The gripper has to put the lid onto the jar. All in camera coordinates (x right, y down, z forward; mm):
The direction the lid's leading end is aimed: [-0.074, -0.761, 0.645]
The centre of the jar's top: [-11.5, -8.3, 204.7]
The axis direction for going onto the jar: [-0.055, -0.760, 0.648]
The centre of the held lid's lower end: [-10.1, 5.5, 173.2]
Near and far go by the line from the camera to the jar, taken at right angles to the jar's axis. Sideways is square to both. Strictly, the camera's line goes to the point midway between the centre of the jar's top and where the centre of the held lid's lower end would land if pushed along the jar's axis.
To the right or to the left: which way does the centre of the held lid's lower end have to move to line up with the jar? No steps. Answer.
right
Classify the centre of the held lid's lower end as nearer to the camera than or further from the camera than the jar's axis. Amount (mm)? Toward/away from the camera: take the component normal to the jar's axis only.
nearer, 15.0 mm
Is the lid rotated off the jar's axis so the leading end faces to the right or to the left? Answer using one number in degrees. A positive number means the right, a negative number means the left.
-1.1
